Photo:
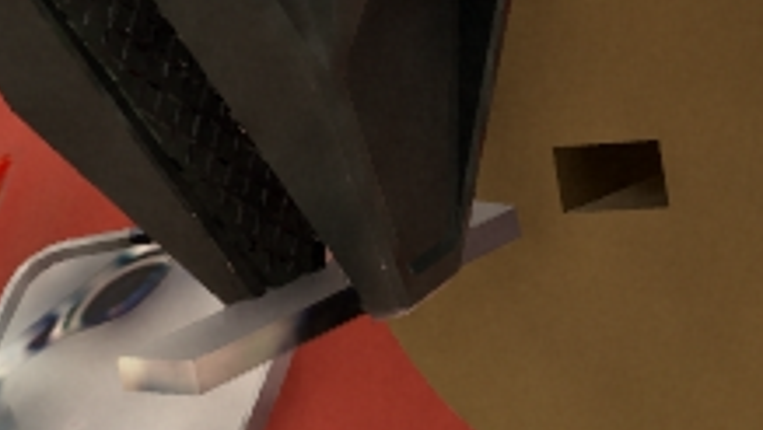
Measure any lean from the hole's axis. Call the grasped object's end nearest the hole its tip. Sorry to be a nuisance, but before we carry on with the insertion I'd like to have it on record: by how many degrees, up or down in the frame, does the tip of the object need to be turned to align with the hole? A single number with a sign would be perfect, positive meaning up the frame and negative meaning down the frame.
-2°

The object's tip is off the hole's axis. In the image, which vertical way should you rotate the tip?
Down

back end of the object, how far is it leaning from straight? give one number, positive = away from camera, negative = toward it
+5°
